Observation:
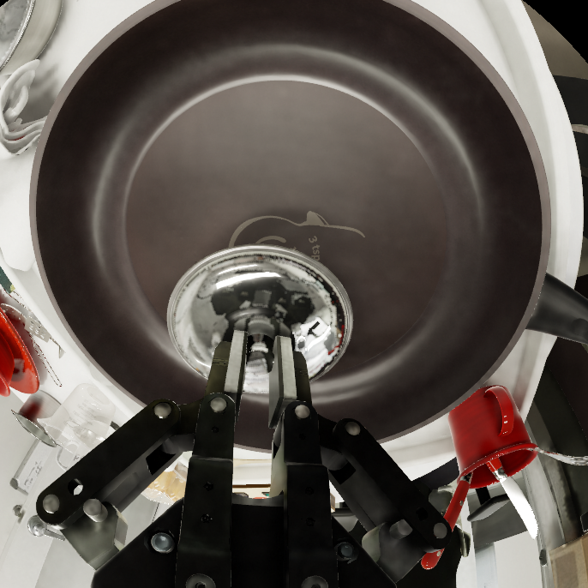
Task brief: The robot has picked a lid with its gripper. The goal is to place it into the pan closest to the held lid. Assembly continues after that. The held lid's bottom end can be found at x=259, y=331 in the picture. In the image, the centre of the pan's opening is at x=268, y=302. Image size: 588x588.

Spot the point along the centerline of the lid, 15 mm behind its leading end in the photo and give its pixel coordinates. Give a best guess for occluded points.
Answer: x=258, y=351

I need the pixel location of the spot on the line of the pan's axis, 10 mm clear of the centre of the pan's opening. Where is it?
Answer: x=265, y=314

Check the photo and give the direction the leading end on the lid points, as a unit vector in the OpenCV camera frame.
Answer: [0.02, -0.62, 0.78]

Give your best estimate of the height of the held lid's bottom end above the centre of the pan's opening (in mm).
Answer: 6.8

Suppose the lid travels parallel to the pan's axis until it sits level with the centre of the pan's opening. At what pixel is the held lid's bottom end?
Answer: x=261, y=323

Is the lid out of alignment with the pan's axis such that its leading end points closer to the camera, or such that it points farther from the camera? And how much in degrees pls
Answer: 2° farther

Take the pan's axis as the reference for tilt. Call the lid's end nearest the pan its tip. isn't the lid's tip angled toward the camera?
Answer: no

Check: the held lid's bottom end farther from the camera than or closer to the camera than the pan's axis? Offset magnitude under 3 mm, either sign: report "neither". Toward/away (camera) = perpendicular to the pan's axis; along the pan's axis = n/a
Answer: Farther
